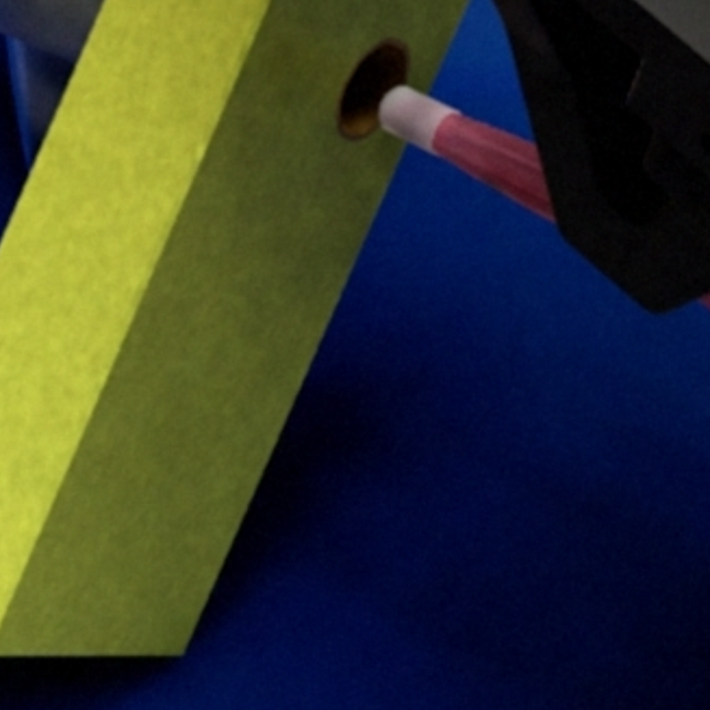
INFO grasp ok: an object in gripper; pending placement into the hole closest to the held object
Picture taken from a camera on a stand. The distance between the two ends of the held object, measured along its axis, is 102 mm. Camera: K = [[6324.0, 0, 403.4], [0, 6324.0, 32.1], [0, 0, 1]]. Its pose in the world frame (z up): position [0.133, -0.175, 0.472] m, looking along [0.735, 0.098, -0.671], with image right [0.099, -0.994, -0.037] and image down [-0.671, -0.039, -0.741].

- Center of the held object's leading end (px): [388, 104]
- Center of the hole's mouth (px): [373, 89]
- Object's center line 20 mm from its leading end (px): [532, 176]
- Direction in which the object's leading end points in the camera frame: [-0.75, -0.36, 0.55]
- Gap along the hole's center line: 2 mm
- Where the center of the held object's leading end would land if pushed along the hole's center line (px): [377, 98]
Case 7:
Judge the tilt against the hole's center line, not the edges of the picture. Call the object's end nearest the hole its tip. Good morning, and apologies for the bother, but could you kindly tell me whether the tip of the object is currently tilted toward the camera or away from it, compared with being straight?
Away
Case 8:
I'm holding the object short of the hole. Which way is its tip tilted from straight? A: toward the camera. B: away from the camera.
B
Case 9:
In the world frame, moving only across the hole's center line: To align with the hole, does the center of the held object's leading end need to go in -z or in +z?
+z
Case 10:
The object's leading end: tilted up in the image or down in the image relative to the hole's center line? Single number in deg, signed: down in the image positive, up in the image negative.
2
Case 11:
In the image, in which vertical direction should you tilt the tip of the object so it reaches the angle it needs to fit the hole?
Up
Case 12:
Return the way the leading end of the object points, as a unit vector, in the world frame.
[0.58, 0.81, -0.07]
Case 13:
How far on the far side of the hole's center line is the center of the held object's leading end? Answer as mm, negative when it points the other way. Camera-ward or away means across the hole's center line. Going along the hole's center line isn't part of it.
2
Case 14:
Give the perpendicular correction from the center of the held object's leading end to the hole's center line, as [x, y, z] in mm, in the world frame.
[-0.4, 0.3, 1.6]
